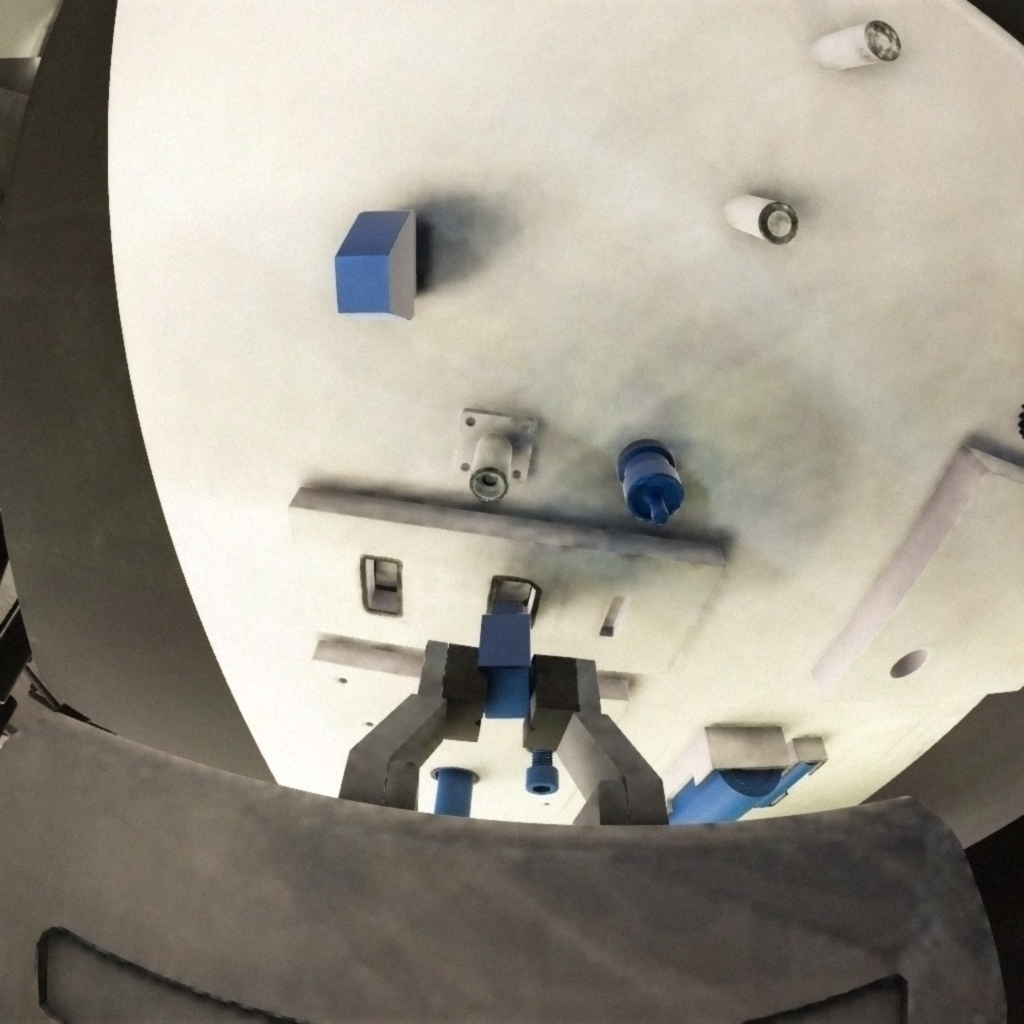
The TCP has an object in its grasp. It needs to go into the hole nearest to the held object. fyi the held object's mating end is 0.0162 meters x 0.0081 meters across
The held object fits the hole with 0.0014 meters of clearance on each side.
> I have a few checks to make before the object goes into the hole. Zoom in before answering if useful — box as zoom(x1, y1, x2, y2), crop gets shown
zoom(430, 570, 610, 750)
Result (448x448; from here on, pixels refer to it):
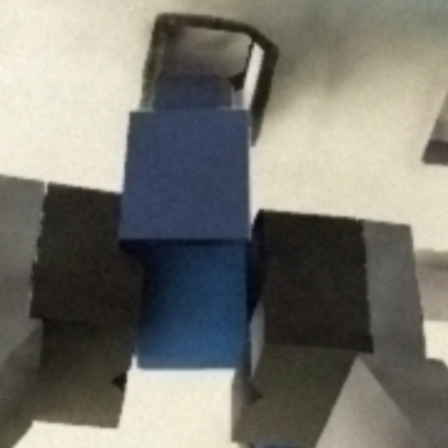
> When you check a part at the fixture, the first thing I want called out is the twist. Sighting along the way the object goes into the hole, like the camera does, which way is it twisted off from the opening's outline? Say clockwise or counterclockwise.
counterclockwise
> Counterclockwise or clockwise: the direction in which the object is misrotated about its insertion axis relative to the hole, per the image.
counterclockwise
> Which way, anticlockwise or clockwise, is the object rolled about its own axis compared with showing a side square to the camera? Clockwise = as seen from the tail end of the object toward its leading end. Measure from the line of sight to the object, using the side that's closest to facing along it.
anticlockwise
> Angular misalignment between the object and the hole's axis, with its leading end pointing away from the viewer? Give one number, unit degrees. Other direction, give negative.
3
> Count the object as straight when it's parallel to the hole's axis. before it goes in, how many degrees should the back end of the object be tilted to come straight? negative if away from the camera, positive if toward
-3°
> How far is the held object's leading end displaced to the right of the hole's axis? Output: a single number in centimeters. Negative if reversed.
-0.06
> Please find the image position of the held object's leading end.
(197, 129)
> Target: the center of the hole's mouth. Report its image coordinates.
(205, 93)
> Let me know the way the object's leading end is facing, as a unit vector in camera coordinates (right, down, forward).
[0.02, -0.56, 0.83]
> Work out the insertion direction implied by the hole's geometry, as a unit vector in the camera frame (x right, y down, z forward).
[0.04, -0.60, 0.80]
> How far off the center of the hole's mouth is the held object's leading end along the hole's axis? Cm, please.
0.60 cm
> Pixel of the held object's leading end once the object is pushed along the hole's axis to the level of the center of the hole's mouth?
(199, 88)
